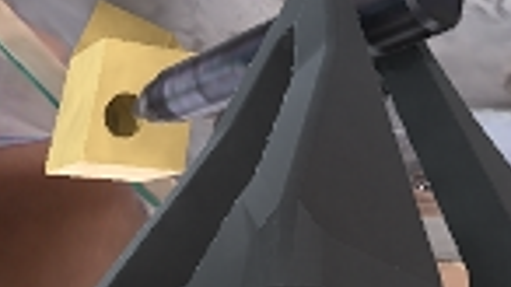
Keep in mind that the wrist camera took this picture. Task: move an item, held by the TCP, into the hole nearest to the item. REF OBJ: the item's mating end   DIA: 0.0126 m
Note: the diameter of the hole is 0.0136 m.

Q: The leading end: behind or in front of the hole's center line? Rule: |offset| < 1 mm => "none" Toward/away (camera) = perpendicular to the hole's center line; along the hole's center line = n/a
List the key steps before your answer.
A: Leading end at (135, 110), hole at (125, 114)
Gap along the axis ≈ 16.4 mm
Pushed straight in, it lands at (115, 118)
Its miss has a component of 10.2 px toward the viewer
Scale that way ≈ 3.19 px/mm
Offset = 10.2 / 3.19 = 3.2 mm
So: In front
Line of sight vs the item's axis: 22°
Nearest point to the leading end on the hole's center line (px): (145, 107)
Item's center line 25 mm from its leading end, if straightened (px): (169, 97)
